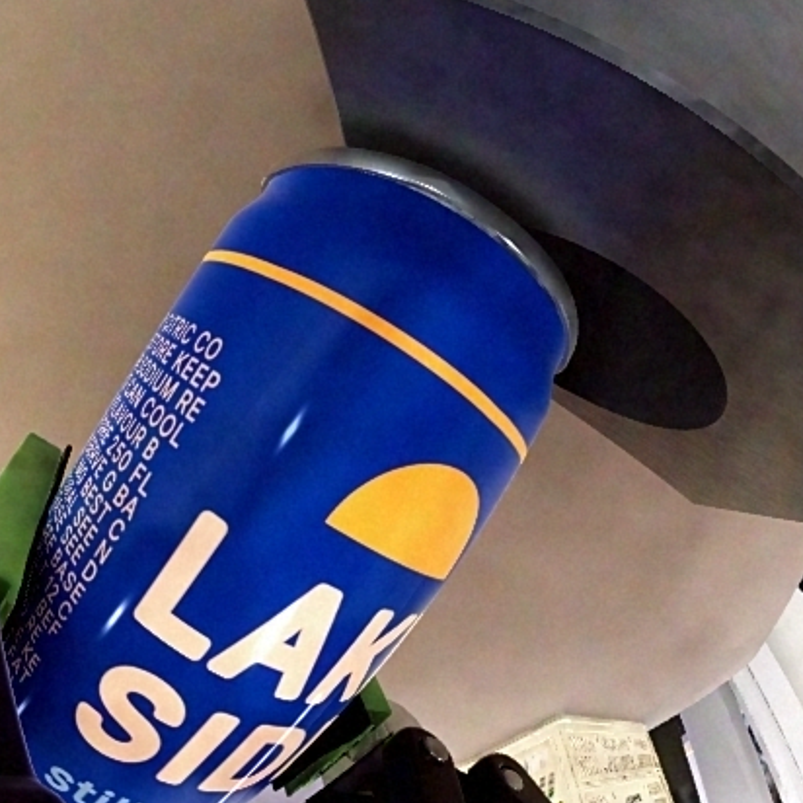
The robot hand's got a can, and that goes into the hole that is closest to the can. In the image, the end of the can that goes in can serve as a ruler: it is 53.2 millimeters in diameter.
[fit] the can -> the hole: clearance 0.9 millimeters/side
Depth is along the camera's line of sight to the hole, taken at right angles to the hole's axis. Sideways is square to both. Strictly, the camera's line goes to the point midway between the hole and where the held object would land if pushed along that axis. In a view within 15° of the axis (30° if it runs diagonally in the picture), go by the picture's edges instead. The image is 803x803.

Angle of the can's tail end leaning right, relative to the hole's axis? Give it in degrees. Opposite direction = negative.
1

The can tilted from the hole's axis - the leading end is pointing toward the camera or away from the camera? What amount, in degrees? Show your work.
Leading end at [421, 260]
50 mm back along its center line: [243, 546]
If it were straight, that would be at [245, 540]
The difference has a component of 6.6 px toward the camera
At about 2.4 px/mm, that's 6.6 / 2.4 = 2.8 mm
Its tail end leans asin(2.8 / 50) = 3° that way, so its leading end points away from the camera
So: 3° away

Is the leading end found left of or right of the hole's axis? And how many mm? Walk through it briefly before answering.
Leading end at [421, 260], hole at [566, 337]
Gap along the axis ≈ 2.4 mm
Pushed straight in, it lands at [428, 247]
Its miss has a component of 164.5 px left
Scale that way ≈ 6.51 px/mm
Offset = 164.5 / 6.51 = 25.3 mm
So: 25.3 mm left
